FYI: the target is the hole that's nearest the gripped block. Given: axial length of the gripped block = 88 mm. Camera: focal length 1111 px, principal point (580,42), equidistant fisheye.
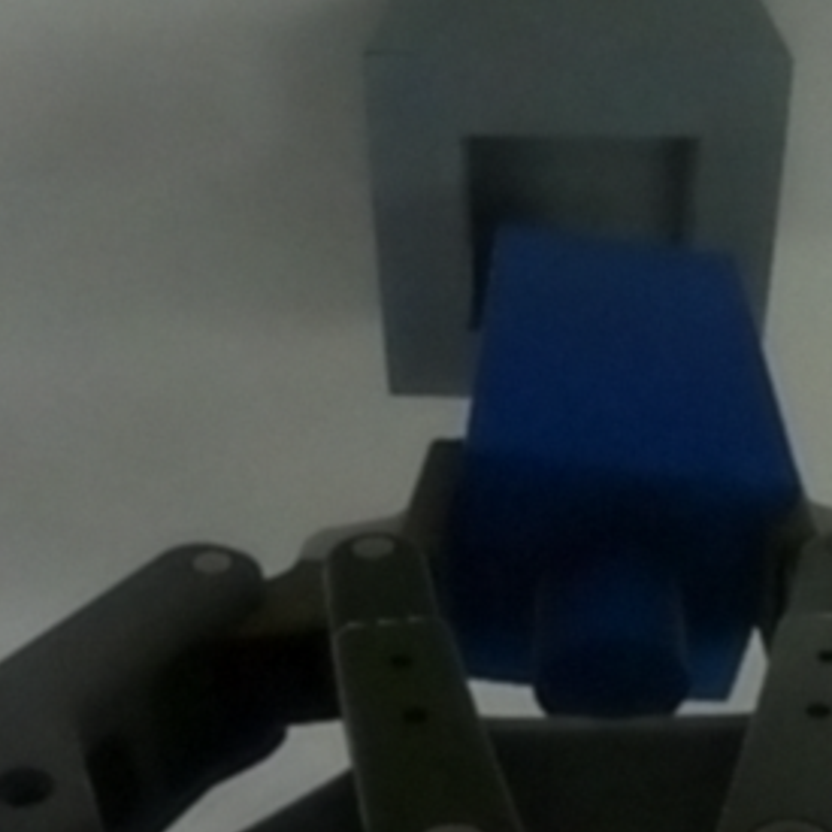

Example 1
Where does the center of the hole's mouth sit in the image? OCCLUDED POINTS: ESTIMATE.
(578,240)

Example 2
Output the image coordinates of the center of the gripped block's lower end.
(600,342)

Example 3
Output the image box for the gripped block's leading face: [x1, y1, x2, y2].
[471, 222, 737, 447]

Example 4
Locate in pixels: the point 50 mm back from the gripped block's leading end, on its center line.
(605,505)

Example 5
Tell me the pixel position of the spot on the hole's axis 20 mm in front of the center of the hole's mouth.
(580,289)

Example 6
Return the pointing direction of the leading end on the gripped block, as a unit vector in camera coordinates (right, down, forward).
[0.00, -0.26, 0.97]

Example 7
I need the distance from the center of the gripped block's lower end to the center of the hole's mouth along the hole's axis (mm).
39.1 mm

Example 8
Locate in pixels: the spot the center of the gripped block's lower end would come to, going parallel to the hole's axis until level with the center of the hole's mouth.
(594,238)

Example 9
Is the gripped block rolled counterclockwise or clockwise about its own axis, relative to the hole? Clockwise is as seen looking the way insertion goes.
clockwise

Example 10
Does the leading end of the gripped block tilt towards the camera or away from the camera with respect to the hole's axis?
away

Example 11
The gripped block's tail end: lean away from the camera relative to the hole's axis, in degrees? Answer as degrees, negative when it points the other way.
-6

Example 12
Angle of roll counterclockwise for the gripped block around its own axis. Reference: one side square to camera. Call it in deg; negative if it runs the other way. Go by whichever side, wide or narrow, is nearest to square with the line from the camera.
-11

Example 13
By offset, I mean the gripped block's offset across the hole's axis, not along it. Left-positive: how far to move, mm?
3.5 mm

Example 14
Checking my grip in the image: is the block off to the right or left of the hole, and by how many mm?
Right, 3.5 mm

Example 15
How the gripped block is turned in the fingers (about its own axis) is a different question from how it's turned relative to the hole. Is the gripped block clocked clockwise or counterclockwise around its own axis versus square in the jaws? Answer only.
clockwise
